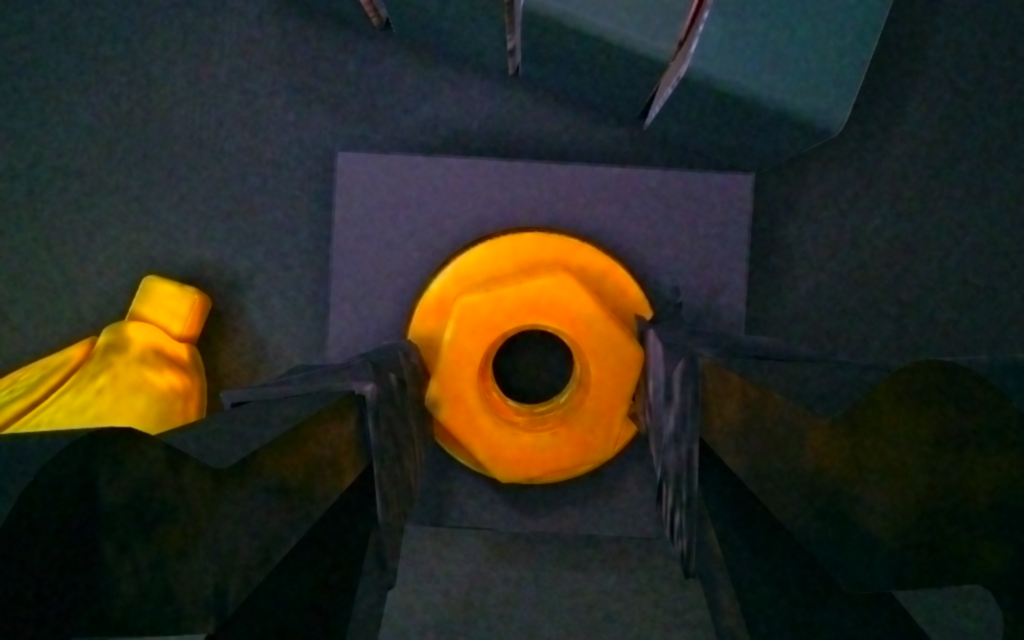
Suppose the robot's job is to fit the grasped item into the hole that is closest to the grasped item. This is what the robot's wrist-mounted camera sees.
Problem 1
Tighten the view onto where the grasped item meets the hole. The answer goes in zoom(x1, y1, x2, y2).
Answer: zoom(330, 120, 850, 640)
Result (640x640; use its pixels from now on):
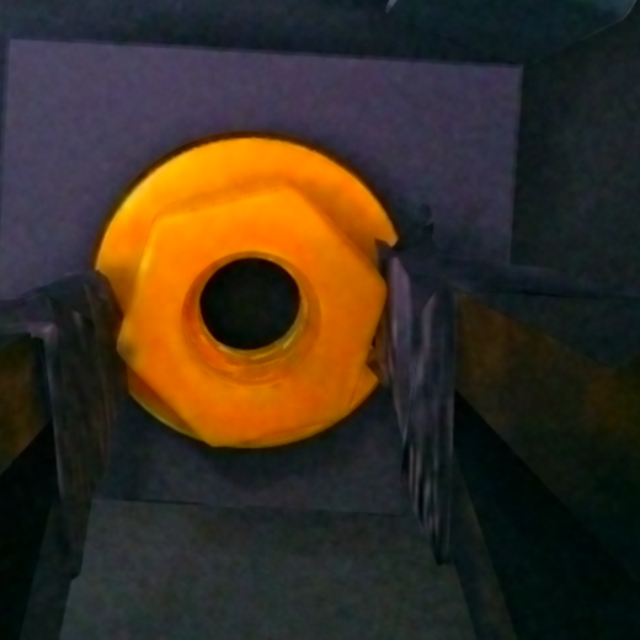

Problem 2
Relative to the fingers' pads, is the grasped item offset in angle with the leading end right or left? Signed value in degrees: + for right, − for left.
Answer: -1

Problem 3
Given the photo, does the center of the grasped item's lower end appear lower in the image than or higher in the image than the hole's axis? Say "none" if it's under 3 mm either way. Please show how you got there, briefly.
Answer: Leading end at (249, 294), hole at (248, 288)
Gap along the axis ≈ 5.1 mm
Pushed straight in, it lands at (248, 290)
Its miss has a component of 2.1 px toward the bottom of the picture
Scale that way ≈ 8.7 px/mm
Offset = 2.1 / 8.7 = 0.2 mm
Answer: none

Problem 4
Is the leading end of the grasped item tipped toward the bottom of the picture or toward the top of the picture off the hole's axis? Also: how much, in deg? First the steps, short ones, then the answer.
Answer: Leading end at (249, 294)
10 mm back along its center line: (251, 314)
If it were straight, that would be at (251, 302)
The difference has a component of 12.0 px toward the bottom of the picture
At about 9.98 px/mm, that's 12.0 / 9.98 = 1.2 mm
Its rear end leans asin(1.2 / 10) = 7° that way, so its leading end points toward the top of the picture
Answer: 7 deg up

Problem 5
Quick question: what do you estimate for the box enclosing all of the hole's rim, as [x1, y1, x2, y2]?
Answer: [91, 131, 405, 444]

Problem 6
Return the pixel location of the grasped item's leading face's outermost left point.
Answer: (93, 294)

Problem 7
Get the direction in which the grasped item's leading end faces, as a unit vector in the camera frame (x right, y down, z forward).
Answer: [0.01, -0.15, 0.99]

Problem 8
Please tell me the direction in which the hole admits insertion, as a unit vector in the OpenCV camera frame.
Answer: [0.01, -0.03, 1.00]
